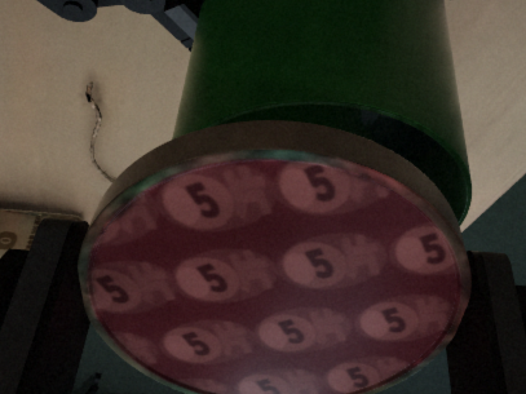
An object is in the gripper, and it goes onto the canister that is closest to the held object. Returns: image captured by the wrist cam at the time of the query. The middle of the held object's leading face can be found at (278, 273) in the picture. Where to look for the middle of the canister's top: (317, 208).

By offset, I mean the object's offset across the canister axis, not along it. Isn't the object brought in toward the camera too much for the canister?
Yes
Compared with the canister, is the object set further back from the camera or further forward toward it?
Further forward
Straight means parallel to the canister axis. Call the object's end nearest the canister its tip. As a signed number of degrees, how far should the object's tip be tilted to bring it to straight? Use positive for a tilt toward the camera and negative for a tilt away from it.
+15°
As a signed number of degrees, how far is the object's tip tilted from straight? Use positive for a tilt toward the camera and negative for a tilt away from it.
-15°
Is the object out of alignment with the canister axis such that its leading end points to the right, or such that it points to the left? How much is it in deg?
1 deg left
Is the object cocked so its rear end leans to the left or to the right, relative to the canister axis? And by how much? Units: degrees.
1 deg right
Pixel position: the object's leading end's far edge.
(277, 378)
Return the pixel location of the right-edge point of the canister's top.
(469, 214)
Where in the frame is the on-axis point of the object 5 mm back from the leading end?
(277, 293)
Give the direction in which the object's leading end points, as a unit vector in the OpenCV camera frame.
[-0.01, -0.64, 0.77]
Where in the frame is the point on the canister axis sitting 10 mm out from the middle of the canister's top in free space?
(316, 248)
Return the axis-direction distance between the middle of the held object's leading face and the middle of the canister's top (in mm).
19.1
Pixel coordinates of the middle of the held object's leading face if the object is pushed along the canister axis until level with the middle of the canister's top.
(283, 192)
